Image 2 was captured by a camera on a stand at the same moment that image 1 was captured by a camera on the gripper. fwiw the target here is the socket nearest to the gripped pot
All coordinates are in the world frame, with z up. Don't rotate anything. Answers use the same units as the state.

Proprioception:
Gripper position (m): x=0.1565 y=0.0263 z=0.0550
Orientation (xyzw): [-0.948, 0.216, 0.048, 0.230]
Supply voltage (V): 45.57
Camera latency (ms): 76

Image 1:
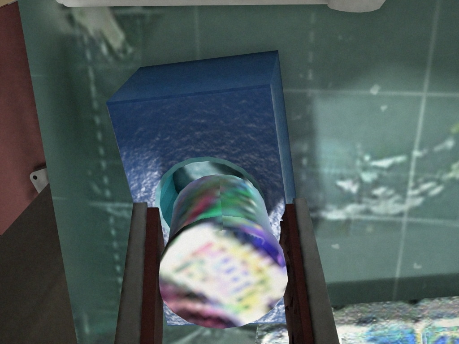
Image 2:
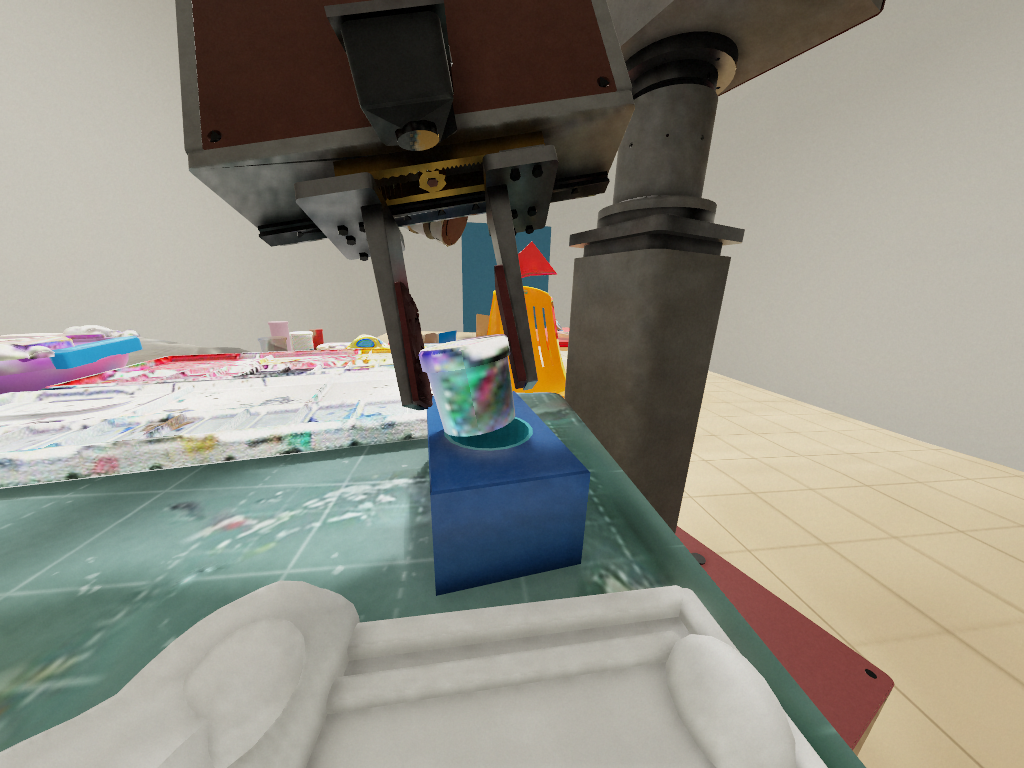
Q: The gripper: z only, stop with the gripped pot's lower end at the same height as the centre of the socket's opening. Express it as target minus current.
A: x=0.0000 y=0.0000 z=-0.0038
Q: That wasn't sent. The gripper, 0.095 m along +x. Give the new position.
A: x=0.2515 y=0.0263 z=0.0550
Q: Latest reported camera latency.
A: 76 ms
